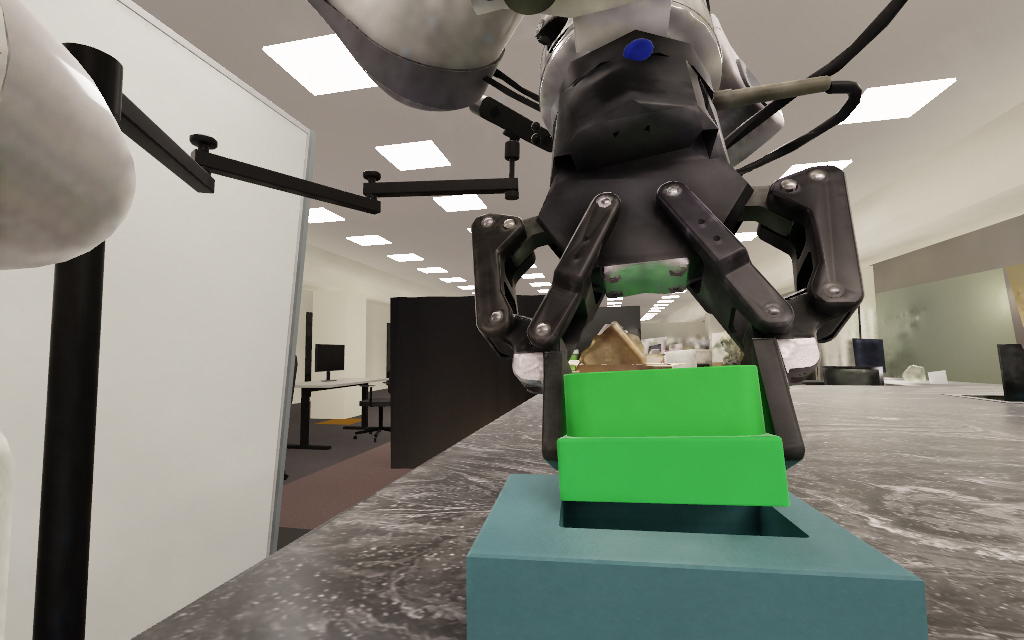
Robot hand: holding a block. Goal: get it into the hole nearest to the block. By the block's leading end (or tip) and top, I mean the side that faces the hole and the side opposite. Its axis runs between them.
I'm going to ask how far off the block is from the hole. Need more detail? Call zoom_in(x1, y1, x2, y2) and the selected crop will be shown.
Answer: zoom_in(440, 100, 980, 640)
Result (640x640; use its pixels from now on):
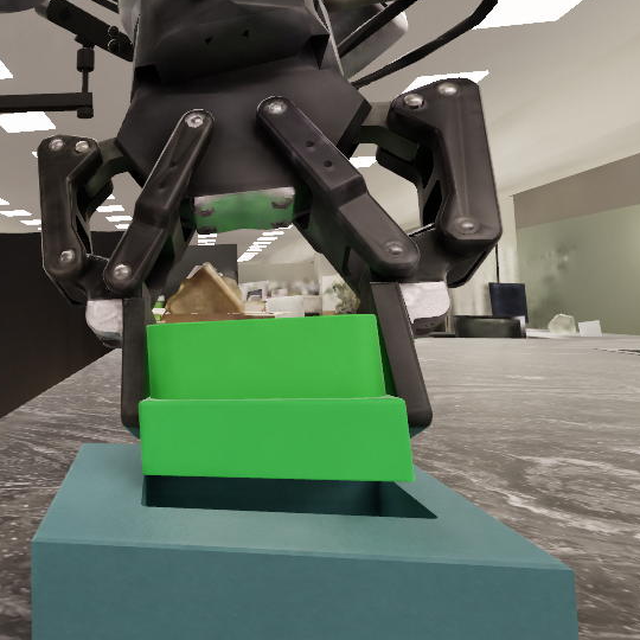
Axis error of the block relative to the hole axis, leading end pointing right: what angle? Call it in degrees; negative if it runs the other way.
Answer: +3.1
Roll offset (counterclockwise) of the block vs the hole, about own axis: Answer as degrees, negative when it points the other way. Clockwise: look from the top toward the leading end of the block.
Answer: -7.6
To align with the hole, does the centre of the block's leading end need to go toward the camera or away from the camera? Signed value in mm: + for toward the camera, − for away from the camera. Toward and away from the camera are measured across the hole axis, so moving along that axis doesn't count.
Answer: +2
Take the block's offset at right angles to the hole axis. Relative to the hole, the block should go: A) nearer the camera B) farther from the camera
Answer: A
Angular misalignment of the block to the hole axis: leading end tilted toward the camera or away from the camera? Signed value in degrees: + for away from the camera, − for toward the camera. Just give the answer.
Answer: -5.1
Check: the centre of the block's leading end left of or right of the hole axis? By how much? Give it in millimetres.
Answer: left, 1 mm
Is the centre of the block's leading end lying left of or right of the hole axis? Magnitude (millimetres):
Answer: left, 1 mm
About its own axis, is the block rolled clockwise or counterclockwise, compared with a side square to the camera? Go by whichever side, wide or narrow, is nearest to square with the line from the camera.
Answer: counterclockwise
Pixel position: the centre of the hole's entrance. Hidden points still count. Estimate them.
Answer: (269, 485)
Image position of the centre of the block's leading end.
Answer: (266, 464)
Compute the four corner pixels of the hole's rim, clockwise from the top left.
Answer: (145, 461), (377, 468), (440, 519), (140, 506)
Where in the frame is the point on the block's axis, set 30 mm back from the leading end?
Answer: (256, 352)
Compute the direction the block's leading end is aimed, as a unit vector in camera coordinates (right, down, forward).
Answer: [0.04, 0.98, -0.17]
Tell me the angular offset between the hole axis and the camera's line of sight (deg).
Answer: 71.6°
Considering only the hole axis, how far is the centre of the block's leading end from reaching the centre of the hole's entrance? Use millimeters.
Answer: 5 mm
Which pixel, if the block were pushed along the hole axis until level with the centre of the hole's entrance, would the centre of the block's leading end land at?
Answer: (267, 483)
